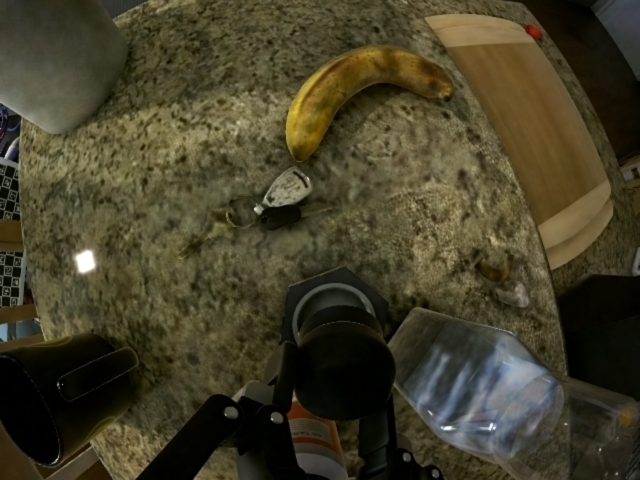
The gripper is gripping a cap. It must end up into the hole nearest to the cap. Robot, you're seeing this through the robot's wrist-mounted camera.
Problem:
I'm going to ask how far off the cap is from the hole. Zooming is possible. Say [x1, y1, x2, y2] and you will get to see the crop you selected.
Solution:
[240, 230, 430, 420]
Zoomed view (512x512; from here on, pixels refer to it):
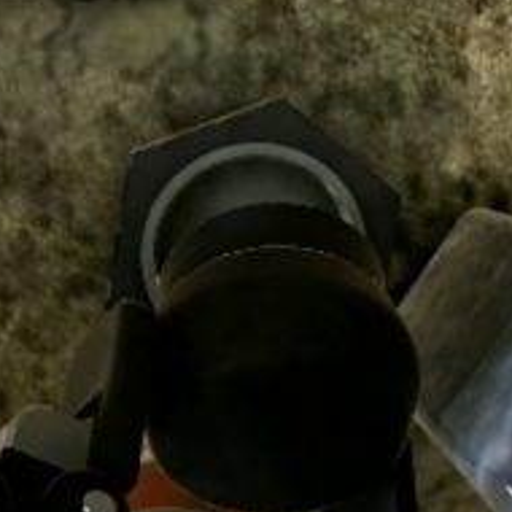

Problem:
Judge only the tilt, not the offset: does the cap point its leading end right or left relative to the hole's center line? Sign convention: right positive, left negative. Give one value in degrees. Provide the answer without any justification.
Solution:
5

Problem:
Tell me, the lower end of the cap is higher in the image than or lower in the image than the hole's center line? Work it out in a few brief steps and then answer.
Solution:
Leading end at [272, 295], hole at [255, 255]
Gap along the axis ≈ 25.3 mm
Pushed straight in, it lands at [258, 271]
Its miss has a component of 15.9 px down in the image
Scale that way ≈ 4.03 px/mm
Offset = 15.9 / 4.03 = 3.9 mm
Answer: lower

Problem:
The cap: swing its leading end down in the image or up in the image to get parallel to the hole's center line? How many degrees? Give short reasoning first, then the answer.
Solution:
Leading end at [272, 295]
30 mm back along its center line: [276, 398]
If it were straight, that would be at [294, 334]
The difference has a component of 68.9 px down in the image
At about 5.23 px/mm, that's 68.9 / 5.23 = 13.2 mm
Its rear end leans asin(13.2 / 30) = 26° that way, so its leading end points up in the image
Answer: 26 deg down

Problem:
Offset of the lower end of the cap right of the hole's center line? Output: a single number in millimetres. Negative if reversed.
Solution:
0.7

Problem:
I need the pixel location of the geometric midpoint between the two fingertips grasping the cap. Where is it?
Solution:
[249, 383]

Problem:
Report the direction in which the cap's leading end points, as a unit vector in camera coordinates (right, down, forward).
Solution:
[0.03, -0.34, 0.94]

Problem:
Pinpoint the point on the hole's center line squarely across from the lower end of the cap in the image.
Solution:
[269, 277]
